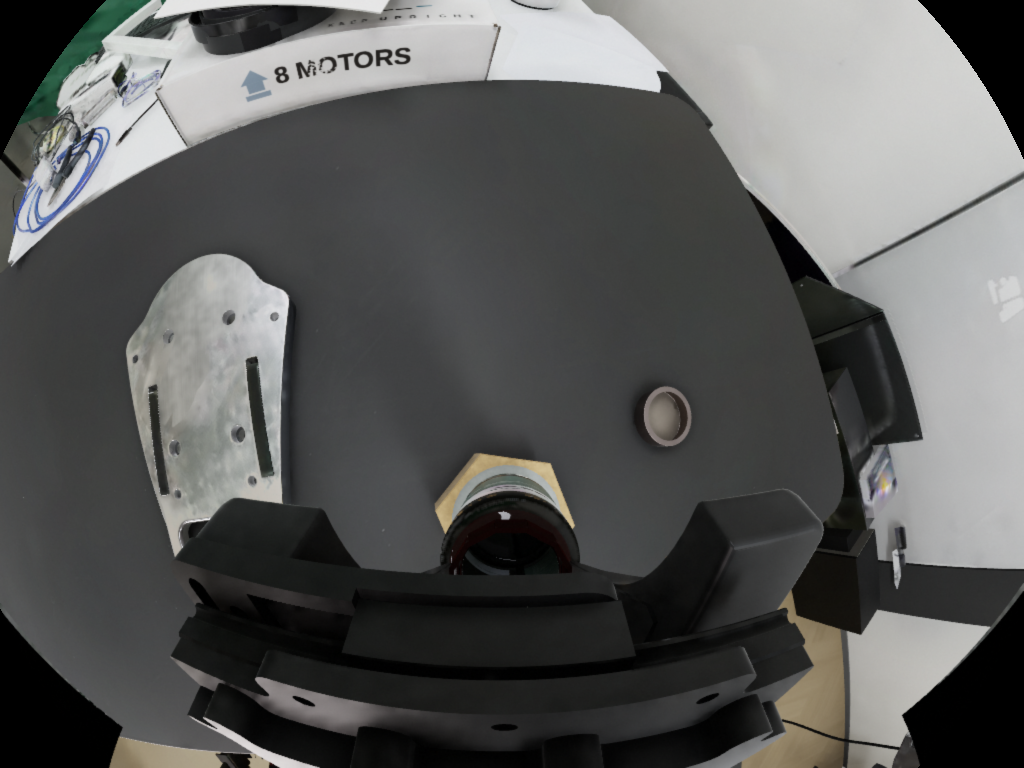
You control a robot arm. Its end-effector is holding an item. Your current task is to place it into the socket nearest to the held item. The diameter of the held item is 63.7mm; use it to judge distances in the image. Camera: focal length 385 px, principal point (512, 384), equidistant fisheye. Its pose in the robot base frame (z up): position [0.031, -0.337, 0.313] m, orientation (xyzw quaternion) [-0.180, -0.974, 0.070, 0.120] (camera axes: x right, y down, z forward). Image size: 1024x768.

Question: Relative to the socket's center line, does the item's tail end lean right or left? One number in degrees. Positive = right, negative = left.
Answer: -11
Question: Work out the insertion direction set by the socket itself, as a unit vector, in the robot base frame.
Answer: [0.00, 0.00, -1.00]
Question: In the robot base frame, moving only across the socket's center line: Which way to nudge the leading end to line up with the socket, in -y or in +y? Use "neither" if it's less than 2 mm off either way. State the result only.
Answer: +y
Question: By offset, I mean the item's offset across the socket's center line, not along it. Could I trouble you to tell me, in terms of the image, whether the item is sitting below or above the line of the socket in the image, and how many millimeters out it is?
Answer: Above, 3.6 mm
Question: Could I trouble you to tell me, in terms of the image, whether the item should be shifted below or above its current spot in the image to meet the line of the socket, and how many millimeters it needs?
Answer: Below, 3.6 mm
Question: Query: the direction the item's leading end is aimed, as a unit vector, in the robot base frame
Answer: [-0.20, 0.02, -0.98]
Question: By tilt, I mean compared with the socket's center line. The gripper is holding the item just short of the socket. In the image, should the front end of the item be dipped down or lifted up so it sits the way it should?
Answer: down
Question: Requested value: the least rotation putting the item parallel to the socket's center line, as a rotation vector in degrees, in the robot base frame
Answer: [-1, -12, 0]
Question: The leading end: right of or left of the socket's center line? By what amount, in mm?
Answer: 3.7 mm left
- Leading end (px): (508, 520)
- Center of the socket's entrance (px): (507, 519)
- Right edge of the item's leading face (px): (553, 520)
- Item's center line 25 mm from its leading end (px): (509, 529)
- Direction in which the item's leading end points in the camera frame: [-0.01, 0.12, 0.99]
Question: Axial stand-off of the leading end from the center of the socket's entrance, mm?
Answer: Can't tell exactly from nearly end-on: roughly 0 to 28 mm. A look from the side would help.
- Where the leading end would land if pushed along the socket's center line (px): (502, 515)
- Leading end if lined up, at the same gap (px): (514, 525)
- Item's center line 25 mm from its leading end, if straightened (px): (517, 527)
